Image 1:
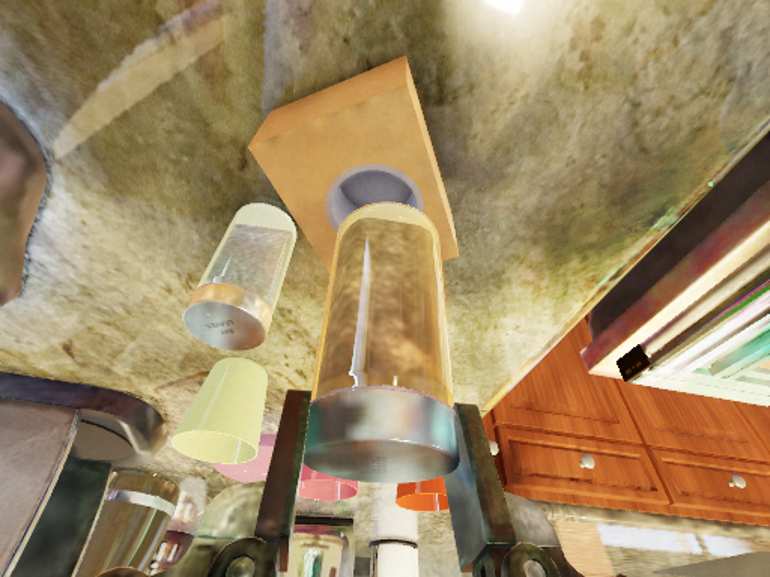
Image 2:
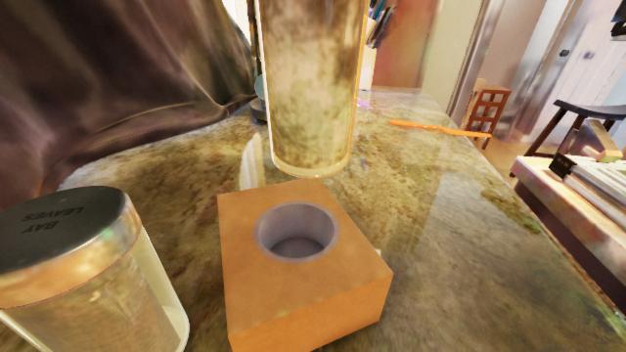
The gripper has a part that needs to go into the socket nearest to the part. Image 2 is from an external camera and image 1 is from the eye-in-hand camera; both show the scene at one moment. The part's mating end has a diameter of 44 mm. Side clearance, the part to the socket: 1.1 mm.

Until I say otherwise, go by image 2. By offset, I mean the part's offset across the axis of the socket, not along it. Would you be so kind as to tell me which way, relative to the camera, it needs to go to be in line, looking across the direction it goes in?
Toward the camera

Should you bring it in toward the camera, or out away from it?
In toward the camera

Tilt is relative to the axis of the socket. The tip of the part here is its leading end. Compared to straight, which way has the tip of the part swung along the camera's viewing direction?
Away from the camera

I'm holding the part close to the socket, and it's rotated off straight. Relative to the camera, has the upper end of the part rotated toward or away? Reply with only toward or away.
toward

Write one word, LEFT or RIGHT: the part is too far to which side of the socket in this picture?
RIGHT

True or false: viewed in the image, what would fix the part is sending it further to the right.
False

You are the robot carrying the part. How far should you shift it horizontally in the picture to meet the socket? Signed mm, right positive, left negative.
-8.3 mm
